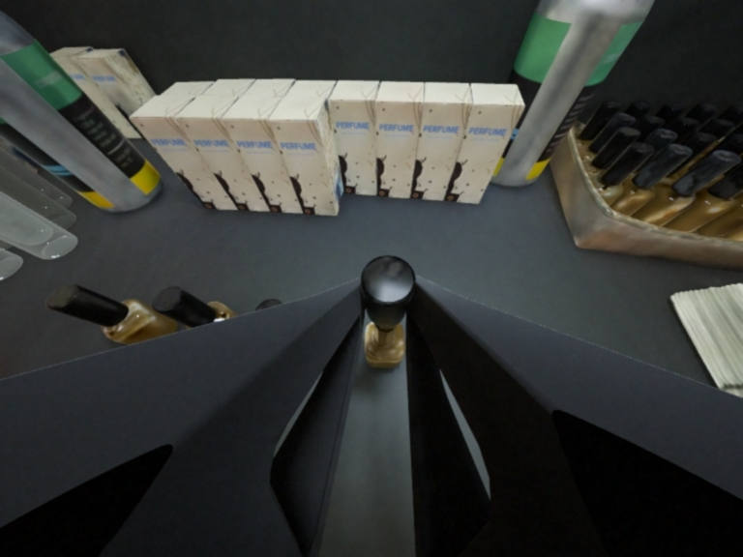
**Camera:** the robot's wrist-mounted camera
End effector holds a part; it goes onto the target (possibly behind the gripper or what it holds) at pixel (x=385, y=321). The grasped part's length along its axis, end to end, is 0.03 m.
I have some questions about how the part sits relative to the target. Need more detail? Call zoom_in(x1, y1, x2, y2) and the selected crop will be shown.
zoom_in(300, 230, 460, 390)
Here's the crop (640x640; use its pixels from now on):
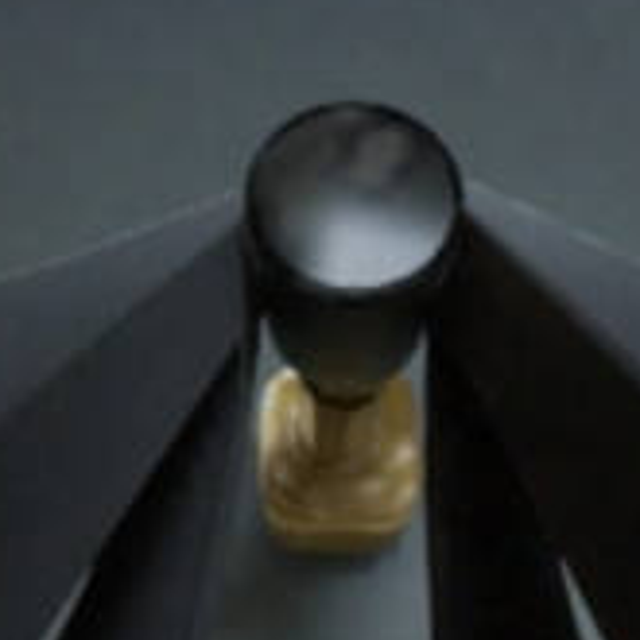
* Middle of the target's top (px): (344,366)
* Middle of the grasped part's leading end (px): (345,313)
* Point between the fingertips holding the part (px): (346,252)
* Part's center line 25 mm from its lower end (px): (352,218)
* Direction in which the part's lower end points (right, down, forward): [0.04, 0.41, 0.91]
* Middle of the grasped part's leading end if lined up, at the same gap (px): (350,284)
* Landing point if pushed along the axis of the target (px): (340,391)

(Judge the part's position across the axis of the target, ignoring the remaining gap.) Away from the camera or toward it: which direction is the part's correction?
Away from the camera.

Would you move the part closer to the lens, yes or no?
No

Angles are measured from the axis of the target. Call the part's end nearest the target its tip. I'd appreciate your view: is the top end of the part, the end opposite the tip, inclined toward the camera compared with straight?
Yes

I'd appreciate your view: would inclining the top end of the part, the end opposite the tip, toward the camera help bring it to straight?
No
